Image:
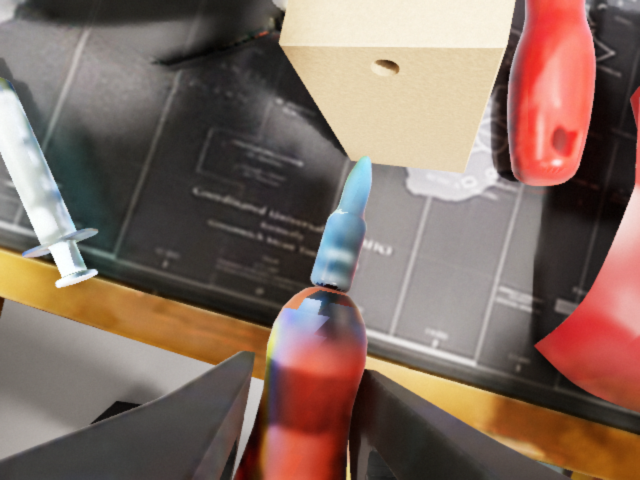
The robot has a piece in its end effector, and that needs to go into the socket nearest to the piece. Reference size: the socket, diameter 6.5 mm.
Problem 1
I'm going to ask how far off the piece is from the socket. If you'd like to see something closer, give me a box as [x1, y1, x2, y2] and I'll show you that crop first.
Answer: [210, 10, 560, 360]
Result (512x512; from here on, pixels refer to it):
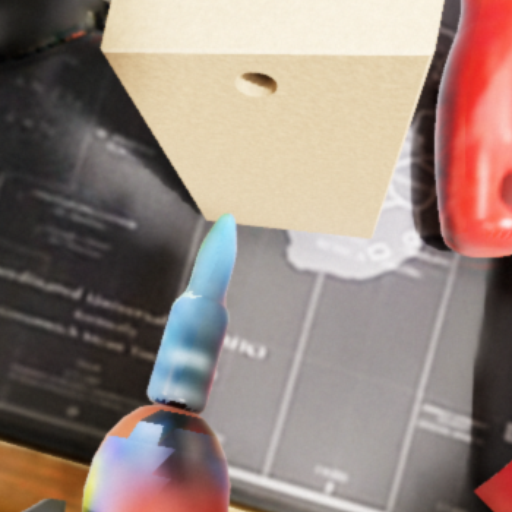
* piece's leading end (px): [227, 214]
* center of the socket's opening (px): [255, 85]
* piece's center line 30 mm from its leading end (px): [183, 415]
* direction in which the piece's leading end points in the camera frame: [0.23, -0.96, 0.19]
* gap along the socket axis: 20.3 mm
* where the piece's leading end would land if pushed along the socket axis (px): [254, 83]
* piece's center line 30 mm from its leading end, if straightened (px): [186, 415]

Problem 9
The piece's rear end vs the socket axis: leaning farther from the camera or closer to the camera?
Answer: closer
